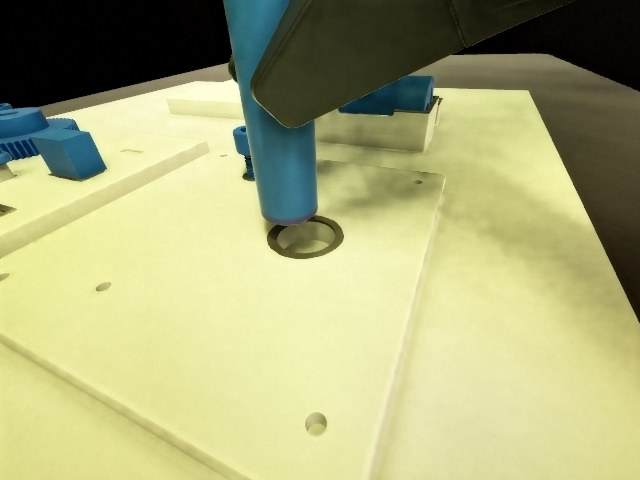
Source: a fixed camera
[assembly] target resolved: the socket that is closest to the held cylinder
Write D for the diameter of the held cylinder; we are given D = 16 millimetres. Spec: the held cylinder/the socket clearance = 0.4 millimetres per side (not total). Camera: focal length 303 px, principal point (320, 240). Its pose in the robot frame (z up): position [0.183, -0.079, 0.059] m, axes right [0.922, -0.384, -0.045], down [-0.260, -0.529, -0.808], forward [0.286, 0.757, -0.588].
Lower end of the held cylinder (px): (289, 209)
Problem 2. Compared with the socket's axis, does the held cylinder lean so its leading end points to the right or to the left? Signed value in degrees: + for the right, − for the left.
-1
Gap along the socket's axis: 7.1 mm
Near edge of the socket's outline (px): (308, 253)
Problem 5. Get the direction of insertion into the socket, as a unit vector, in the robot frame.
[0.00, 0.00, -1.00]
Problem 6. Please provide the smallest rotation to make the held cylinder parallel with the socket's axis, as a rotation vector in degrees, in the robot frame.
[-3, 0, 0]
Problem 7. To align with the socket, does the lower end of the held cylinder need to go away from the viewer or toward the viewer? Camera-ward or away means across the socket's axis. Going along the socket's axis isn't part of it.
Toward
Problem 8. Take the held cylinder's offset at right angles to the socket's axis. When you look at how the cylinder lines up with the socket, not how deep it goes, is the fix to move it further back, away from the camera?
No
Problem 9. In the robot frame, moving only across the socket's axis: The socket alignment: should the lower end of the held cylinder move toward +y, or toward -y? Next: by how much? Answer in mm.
-y, 3.9 mm
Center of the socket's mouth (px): (305, 234)
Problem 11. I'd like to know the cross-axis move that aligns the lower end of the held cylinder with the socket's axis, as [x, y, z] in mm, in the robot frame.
[2.9, -3.9, 0.0]
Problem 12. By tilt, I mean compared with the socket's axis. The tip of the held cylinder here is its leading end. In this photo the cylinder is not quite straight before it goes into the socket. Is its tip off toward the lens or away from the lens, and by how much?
Away from the lens, 3°
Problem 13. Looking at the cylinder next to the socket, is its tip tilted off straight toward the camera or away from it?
Its tip is tilted off away from the camera.
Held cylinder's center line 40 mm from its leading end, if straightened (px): (269, 41)
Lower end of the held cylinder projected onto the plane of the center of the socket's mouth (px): (292, 230)
